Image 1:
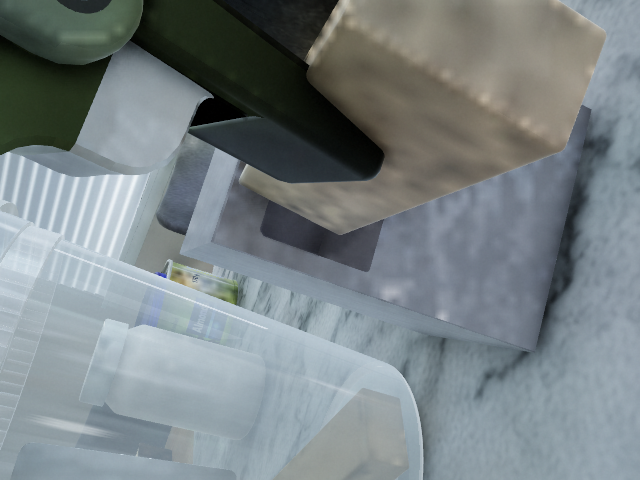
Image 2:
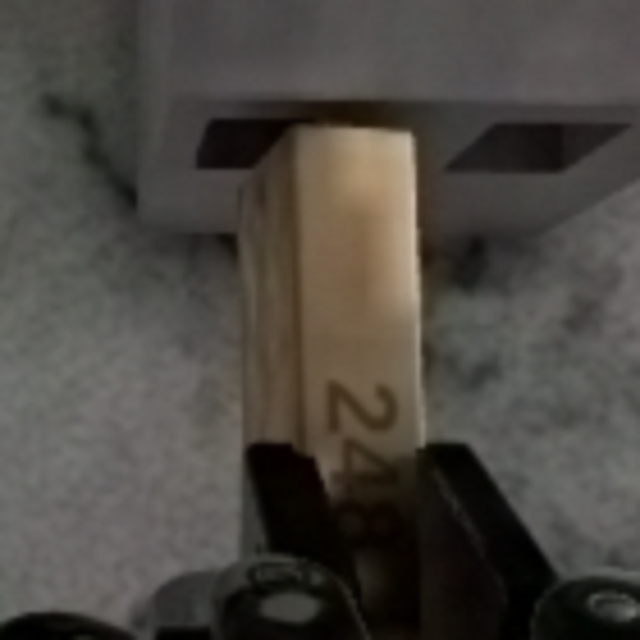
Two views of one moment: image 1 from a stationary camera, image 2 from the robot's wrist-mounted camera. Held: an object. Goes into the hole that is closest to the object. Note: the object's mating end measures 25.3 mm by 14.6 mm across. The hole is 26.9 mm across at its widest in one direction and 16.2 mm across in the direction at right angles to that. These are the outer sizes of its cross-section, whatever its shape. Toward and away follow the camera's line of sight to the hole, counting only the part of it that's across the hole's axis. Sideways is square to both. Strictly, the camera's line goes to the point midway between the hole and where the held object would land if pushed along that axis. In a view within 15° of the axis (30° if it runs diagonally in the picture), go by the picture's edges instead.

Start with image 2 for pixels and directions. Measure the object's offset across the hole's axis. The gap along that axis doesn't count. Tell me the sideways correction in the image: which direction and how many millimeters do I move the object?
Left, 7 mm

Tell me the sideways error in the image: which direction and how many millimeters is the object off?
Right, 7 mm

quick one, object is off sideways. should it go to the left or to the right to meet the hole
to the left

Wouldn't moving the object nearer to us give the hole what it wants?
No

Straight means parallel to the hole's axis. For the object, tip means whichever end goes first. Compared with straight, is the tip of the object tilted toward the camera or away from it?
The tip is tilted 5° away from the camera.
